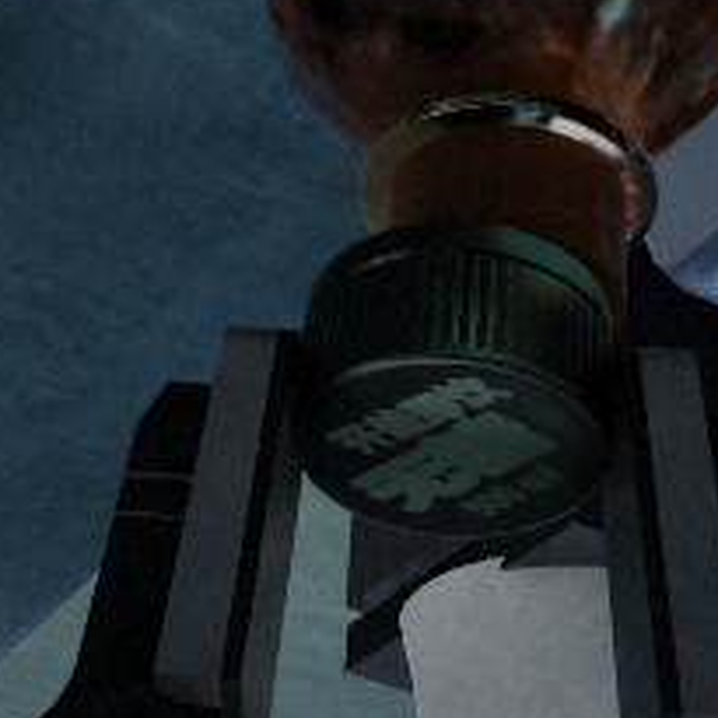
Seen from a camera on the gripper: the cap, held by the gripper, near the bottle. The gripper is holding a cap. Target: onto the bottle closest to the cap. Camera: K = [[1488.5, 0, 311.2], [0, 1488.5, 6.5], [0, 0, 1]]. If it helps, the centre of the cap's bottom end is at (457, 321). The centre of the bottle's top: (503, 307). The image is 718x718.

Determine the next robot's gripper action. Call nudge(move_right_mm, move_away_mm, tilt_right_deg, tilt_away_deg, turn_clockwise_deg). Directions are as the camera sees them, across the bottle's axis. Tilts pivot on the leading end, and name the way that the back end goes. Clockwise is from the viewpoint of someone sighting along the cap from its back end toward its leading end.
nudge(4.7, 2.1, 0, 4, 0)
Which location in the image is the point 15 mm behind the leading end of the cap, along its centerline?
(454, 449)
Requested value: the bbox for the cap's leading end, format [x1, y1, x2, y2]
[306, 218, 611, 411]
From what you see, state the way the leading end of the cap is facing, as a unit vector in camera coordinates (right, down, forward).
[0.09, -0.64, 0.76]
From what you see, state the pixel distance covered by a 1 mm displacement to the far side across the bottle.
5.6
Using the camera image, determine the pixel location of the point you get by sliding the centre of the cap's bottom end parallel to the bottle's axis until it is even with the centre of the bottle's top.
(457, 294)
